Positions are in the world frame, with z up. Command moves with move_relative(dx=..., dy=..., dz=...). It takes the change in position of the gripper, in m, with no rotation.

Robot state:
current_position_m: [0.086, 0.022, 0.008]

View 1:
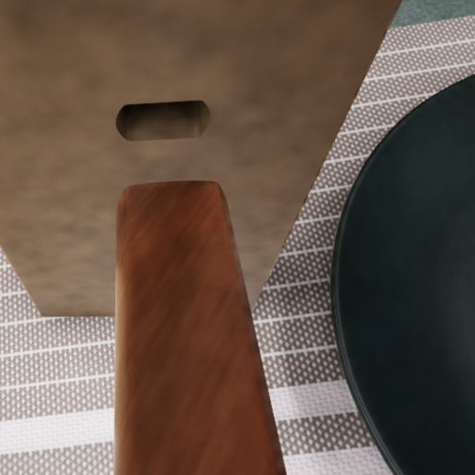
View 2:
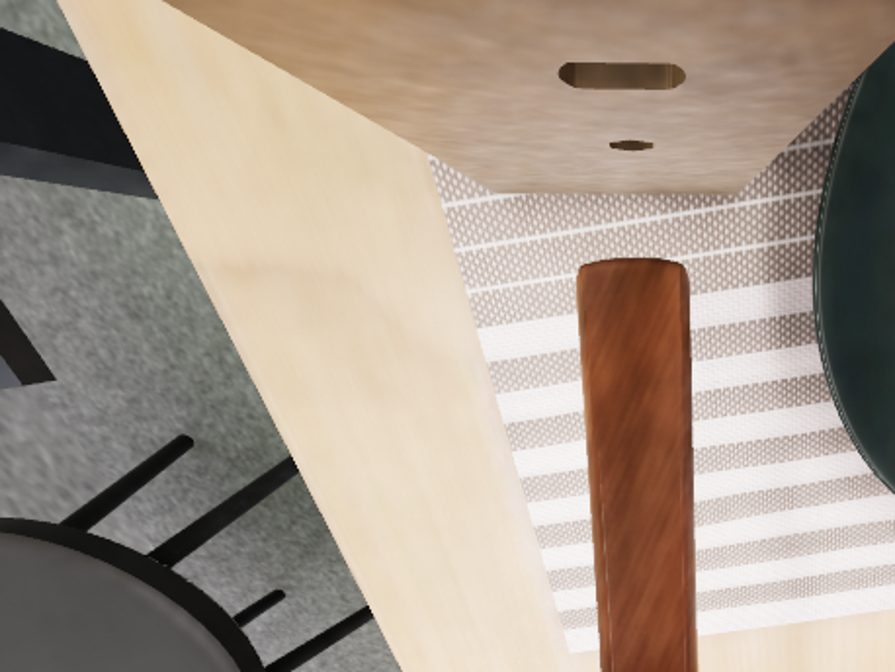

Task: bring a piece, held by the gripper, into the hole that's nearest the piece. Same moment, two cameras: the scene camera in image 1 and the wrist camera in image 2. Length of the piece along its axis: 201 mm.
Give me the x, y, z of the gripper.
[0.086, 0.022, 0.008]
